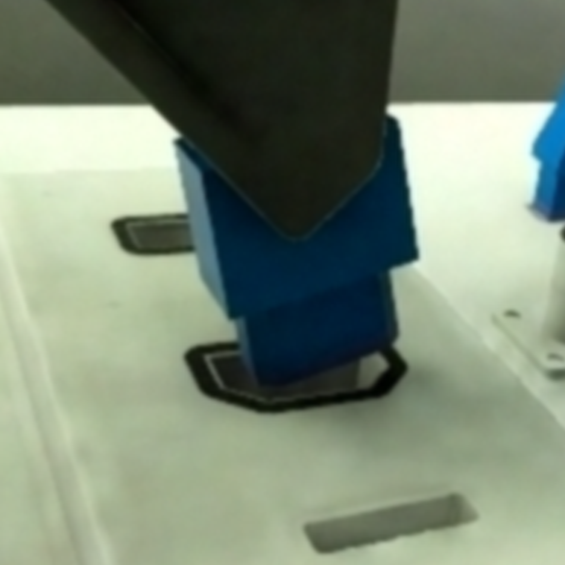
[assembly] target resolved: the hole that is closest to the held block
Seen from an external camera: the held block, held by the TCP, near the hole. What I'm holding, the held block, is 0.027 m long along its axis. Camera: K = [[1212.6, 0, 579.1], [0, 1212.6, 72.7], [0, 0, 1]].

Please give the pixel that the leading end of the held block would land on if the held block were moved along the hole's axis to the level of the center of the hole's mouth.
(321, 375)
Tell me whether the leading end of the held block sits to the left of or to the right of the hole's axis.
right
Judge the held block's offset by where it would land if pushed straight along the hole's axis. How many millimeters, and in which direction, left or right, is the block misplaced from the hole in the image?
2.2 mm, right
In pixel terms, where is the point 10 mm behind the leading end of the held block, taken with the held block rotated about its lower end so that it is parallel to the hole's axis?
(336, 271)
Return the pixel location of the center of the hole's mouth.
(302, 368)
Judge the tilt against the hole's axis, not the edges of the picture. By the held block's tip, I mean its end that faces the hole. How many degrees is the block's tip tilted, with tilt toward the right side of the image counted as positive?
15°
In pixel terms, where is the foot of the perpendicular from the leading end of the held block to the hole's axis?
(305, 345)
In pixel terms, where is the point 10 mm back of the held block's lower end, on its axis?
(310, 271)
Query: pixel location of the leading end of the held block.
(324, 352)
